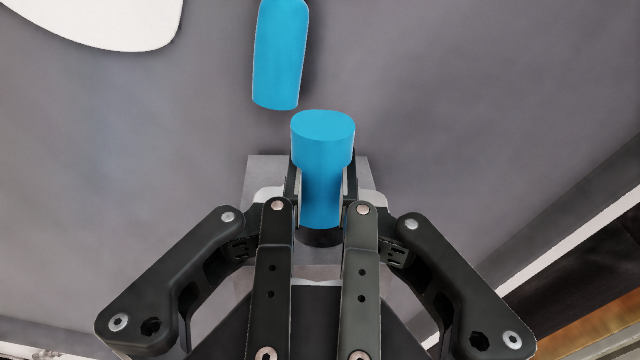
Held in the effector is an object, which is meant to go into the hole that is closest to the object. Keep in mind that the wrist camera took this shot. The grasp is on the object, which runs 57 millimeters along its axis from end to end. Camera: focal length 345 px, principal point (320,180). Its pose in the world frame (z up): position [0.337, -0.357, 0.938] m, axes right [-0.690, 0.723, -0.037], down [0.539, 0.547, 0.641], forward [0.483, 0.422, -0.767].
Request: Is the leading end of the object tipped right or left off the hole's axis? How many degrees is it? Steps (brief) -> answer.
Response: Leading end at (319,211)
50 mm back along its center line: (325,138)
If it were straight, that would be at (325,134)
The difference has a component of 0.0 px right
At about 2.21 px/mm, that's 0.0 / 2.21 = 0.0 mm
Its tail end leans asin(0.0 / 50) = 0° that way
Answer: 0°
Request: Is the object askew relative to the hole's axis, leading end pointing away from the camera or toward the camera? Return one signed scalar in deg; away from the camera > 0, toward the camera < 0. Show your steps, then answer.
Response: Leading end at (319,211)
50 mm back along its center line: (325,138)
If it were straight, that would be at (325,134)
The difference has a component of 3.9 px toward the camera
At about 1.2 px/mm, that's 3.9 / 1.2 = 3.2 mm
Its tail end leans asin(3.2 / 50) = 4° that way, so its leading end points away from the camera
Answer: 4
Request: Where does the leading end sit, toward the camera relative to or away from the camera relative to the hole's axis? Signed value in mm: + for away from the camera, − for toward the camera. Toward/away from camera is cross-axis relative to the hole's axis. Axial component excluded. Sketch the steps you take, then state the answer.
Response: Leading end at (319,211), hole at (320,230)
Gap along the axis ≈ 11.6 mm
Pushed straight in, it lands at (317,225)
Its miss has a component of 4.2 px away from the camera
Scale that way ≈ 1.32 px/mm
Offset = 4.2 / 1.32 = 3.2 mm
Answer: 3.2
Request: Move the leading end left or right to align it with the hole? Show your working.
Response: Leading end at (319,211), hole at (320,230)
Gap along the axis ≈ 11.6 mm
Pushed straight in, it lands at (317,225)
Its miss has a component of 3.5 px left
Scale that way ≈ 1.77 px/mm
Offset = 3.5 / 1.77 = 2.0 mm
Answer: right
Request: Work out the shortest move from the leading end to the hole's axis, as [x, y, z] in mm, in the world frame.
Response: [-1.2, 1.4, 3.2]
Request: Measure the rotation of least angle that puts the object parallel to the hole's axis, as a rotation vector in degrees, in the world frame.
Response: [2, -3, 0]
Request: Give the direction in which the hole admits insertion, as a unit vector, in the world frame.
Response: [0.76, 0.64, 0.00]
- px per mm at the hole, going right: 1.8
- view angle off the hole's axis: 42°
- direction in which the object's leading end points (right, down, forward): [-0.06, 0.72, 0.69]
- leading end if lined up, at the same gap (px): (322,216)
